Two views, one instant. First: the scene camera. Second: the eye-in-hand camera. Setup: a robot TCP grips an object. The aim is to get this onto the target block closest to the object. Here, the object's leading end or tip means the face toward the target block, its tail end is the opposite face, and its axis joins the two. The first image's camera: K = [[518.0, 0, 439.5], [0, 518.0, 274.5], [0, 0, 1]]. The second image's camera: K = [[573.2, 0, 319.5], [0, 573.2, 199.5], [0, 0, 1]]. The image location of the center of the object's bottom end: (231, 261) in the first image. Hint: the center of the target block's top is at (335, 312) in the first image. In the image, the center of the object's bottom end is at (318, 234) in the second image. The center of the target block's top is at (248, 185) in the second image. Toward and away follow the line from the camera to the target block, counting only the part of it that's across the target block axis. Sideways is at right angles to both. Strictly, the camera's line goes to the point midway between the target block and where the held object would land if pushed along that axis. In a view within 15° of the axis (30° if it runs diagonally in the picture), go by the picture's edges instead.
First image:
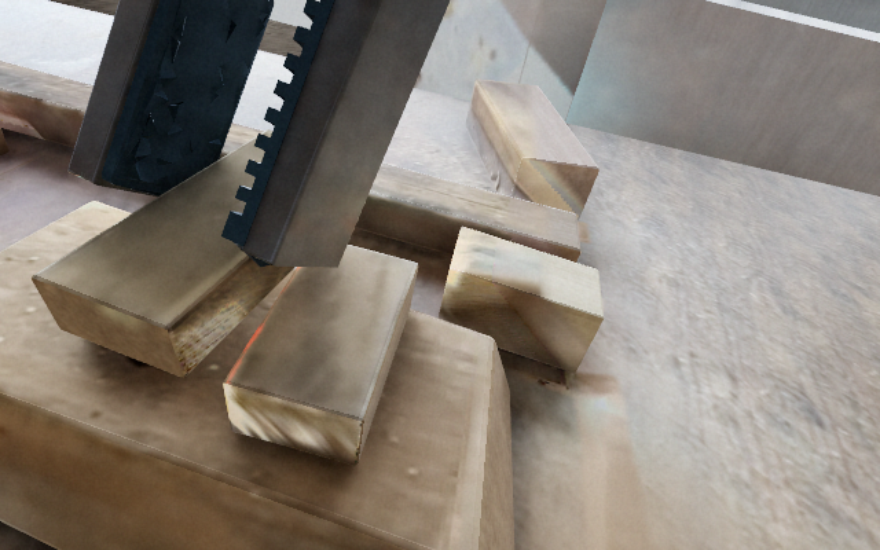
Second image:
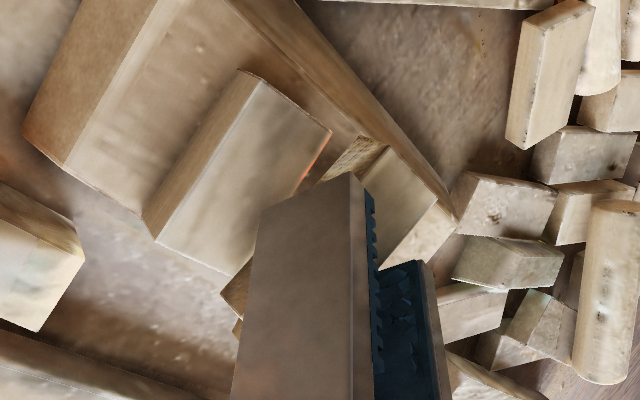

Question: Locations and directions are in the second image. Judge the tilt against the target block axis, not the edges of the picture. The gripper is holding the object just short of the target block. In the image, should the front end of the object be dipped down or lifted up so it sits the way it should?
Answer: up

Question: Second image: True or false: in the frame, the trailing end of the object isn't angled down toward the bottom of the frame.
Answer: True

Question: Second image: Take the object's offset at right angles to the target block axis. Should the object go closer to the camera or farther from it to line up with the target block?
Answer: Closer

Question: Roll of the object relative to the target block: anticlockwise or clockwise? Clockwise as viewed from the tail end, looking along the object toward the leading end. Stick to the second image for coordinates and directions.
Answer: clockwise

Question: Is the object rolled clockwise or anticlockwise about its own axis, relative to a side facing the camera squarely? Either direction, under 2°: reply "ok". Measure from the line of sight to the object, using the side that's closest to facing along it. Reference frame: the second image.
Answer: clockwise

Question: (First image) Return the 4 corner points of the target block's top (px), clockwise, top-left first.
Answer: (315, 234), (420, 260), (364, 423), (216, 384)

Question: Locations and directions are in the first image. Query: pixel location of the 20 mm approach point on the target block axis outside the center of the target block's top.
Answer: (340, 229)

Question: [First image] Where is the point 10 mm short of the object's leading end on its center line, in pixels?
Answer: (224, 221)

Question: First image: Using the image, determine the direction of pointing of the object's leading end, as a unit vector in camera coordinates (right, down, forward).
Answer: [-0.15, 0.70, 0.70]

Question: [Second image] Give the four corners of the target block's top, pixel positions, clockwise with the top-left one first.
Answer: (261, 76), (337, 132), (237, 281), (151, 244)

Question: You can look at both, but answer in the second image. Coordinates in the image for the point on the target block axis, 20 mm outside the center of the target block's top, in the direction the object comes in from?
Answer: (285, 219)

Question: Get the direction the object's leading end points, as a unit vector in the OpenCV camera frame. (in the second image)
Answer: [-0.52, -0.29, 0.80]

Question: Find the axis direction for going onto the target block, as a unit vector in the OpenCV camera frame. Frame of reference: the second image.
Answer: [-0.47, -0.37, 0.80]

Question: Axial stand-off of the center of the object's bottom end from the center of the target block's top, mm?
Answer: 5.3 mm

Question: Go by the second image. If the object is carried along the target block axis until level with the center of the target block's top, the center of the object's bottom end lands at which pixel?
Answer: (308, 225)

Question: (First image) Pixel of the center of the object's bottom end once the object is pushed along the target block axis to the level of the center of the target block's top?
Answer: (234, 282)
